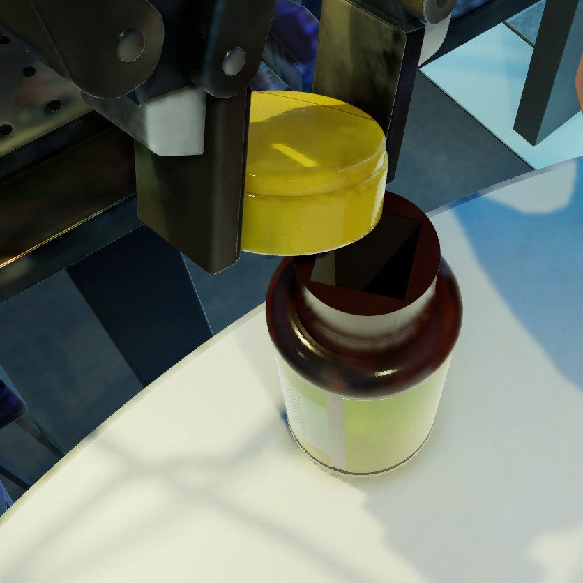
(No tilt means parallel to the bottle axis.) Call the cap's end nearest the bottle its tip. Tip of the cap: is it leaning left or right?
Left.
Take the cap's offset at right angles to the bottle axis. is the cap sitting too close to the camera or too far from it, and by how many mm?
too far from the camera, 3.1 mm
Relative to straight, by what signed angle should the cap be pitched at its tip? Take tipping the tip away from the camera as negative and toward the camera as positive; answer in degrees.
-27°
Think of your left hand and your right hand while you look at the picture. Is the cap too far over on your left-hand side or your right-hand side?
It's too far over on the left-hand side.
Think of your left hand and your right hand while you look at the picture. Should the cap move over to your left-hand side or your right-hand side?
It should move over to the right-hand side.
